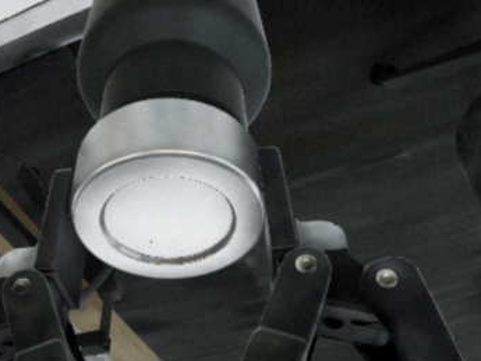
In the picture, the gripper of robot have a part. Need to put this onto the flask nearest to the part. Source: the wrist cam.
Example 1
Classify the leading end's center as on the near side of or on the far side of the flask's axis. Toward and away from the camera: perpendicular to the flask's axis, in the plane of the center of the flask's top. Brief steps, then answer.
Leading end at (168, 170), flask at (172, 153)
Gap along the axis ≈ 5.3 mm
Pushed straight on, it lands at (169, 158)
Its miss has a component of 5.6 px to the far side
Scale that way ≈ 2.36 px/mm
Offset = 5.6 / 2.36 = 2.4 mm
Answer: Far side
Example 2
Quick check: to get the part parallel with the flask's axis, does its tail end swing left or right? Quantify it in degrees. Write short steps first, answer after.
Leading end at (168, 170)
20 mm back along its center line: (168, 219)
If it were straight, that would be at (167, 219)
The difference has a component of 0.6 px right
At about 3.54 px/mm, that's 0.6 / 3.54 = 0.2 mm
Its tail end leans asin(0.2 / 20) = 1° that way, so its leading end points left
Answer: 1° left
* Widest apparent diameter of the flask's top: 155 px
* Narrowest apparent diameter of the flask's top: 116 px
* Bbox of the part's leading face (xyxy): [77, 96, 260, 228]
